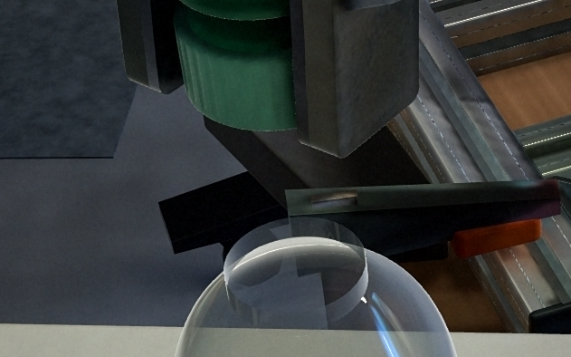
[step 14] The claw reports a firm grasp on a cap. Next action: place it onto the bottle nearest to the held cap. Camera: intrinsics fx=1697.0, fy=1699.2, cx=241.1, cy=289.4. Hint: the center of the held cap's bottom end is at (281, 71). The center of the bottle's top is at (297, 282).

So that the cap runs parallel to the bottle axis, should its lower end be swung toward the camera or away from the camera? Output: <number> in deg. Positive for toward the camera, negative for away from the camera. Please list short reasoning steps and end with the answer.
Lower end at (281, 71)
10 mm back along its center line: (273, 15)
If it were straight, that would be at (273, 15)
The difference has a component of 0.2 px toward the camera
At about 3.76 px/mm, that's 0.2 / 3.76 = 0.1 mm
Its tail end leans asin(0.1 / 10) = 1° that way, so its lower end points away from the camera
Answer: 1
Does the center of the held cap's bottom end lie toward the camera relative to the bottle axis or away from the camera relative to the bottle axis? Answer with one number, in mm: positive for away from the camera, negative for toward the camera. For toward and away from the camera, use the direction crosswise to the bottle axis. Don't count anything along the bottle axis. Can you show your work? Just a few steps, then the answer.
Lower end at (281, 71), bottle at (297, 282)
Gap along the axis ≈ 37.8 mm
Pushed straight on, it lands at (307, 257)
Its miss has a component of 23.9 px away from the camera
Scale that way ≈ 4.04 px/mm
Offset = 23.9 / 4.04 = 5.9 mm
Answer: 5.9
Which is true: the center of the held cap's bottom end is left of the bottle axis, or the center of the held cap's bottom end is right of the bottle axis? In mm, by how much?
right, 2.2 mm
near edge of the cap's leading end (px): (290, 130)
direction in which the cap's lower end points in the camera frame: [0.14, 0.73, 0.67]
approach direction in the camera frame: [0.13, 0.73, 0.67]
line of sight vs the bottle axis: 48°
